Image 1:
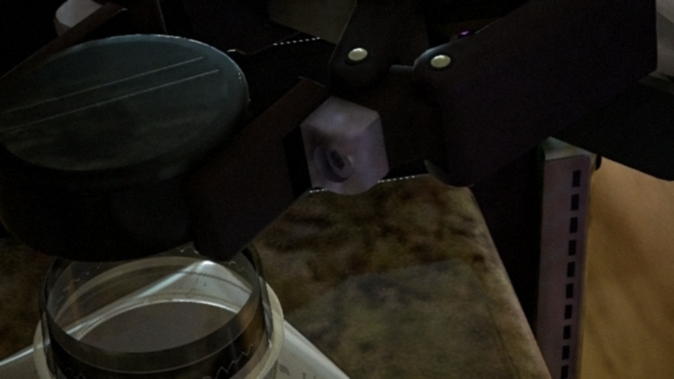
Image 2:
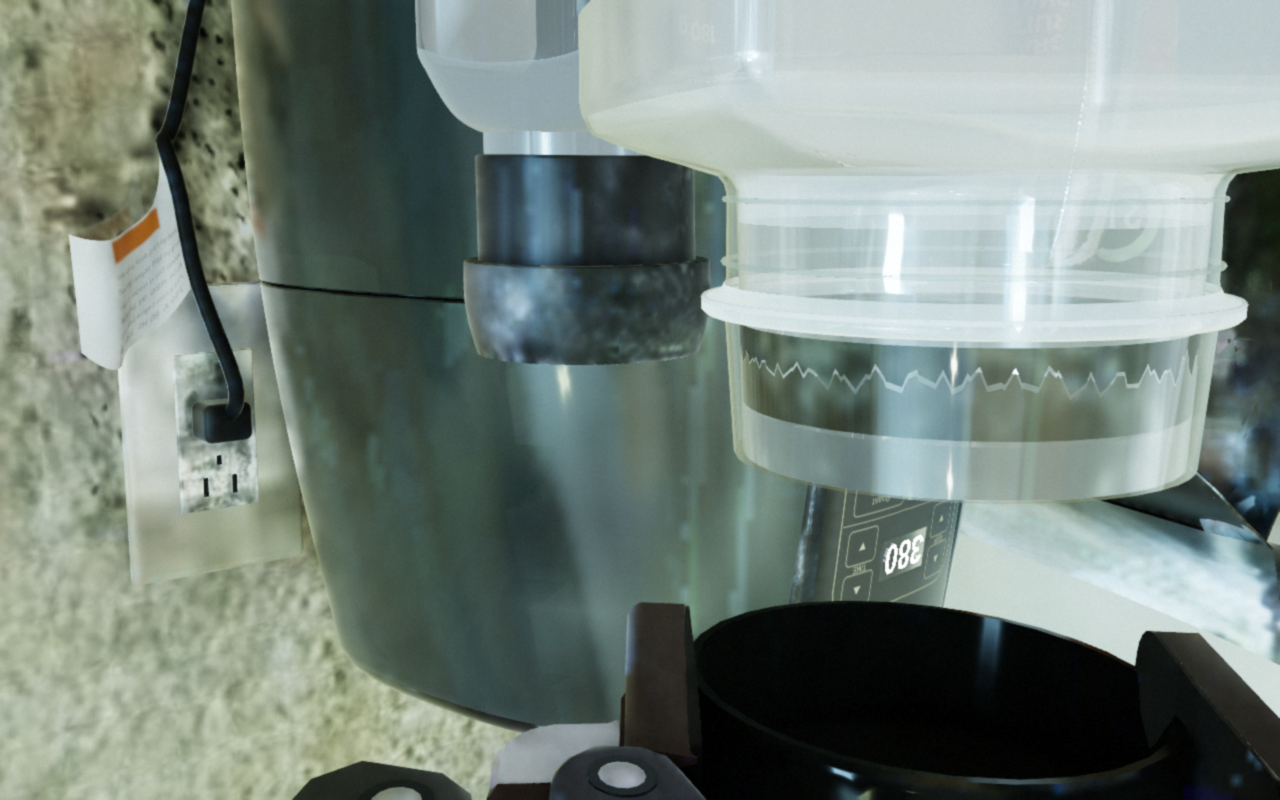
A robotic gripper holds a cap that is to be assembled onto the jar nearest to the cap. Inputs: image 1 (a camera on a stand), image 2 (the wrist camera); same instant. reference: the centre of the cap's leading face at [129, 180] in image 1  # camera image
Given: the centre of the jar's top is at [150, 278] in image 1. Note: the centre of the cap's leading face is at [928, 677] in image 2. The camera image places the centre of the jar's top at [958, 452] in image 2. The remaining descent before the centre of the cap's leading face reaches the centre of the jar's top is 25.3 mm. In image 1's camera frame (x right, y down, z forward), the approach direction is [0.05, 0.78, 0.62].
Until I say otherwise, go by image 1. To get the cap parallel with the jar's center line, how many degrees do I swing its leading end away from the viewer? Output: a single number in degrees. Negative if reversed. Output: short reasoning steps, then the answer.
Leading end at [129, 180]
10 mm back along its center line: [120, 140]
If it were straight, that would be at [122, 141]
The difference has a component of 1.3 px away from the viewer
At about 2.87 px/mm, that's 1.3 / 2.87 = 0.5 mm
Its rear end leans asin(0.5 / 10) = 3° that way, so its leading end points toward the viewer
=> 3

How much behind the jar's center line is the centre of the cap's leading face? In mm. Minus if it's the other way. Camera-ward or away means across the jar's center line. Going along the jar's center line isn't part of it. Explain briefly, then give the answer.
Image 1: leading end at [129, 180], jar at [150, 278]
Image 2: leading end at [928, 677], jar at [958, 452]
Let g be the gap along the axis, d the offset away from image 1's camera, and s the offset to the right in image 1
s ≈ -1.2 mm
In image 1 it looks 20.7 mm out along the axis: 0.76 g + 0.65 d = 20.7
In image 2 it looks 25.1 mm out along the axis: 0.98 g + 0.15 d + 0.12 s = 25.1
Solving: g = 25.4 mm, d = 2.1 mm
=> 2.1

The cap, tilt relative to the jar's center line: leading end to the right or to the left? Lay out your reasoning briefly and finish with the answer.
Leading end at [129, 180]
10 mm back along its center line: [120, 140]
If it were straight, that would be at [122, 141]
The difference has a component of 2.4 px to the left
At about 4.96 px/mm, that's 2.4 / 4.96 = 0.5 mm
Its rear end leans asin(0.5 / 10) = 3° that way, so its leading end points to the right
=> Right
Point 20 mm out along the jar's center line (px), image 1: [139, 206]
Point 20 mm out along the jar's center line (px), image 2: [952, 629]
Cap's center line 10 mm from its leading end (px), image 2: [920, 761]
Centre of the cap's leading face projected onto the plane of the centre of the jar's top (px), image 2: [935, 453]
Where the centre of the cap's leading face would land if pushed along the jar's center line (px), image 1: [144, 272]

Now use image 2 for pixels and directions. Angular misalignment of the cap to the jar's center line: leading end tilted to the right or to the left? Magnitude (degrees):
Right, 4°

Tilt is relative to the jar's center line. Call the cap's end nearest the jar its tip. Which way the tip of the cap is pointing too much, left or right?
It points too much to the right.
